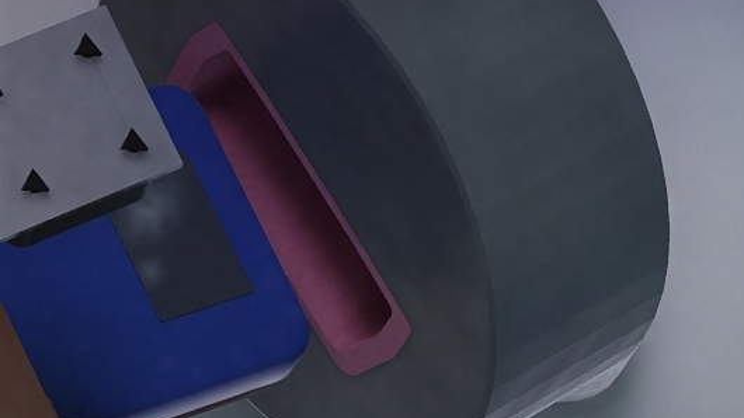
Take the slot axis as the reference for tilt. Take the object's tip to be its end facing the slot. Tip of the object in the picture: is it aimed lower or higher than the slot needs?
lower
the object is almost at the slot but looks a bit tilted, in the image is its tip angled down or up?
its tip is angled down.
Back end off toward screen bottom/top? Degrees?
Toward screen top, 8.6°
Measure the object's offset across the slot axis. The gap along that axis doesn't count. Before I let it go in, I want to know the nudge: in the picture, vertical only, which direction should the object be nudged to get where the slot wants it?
Up
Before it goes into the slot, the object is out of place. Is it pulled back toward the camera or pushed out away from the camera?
Pushed out
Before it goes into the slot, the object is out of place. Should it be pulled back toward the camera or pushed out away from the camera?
Pulled back
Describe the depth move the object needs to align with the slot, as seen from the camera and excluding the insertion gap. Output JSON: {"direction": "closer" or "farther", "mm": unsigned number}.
{"direction": "closer", "mm": 4.1}
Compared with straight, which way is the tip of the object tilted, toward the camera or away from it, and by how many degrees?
Away from the camera, 6.0°
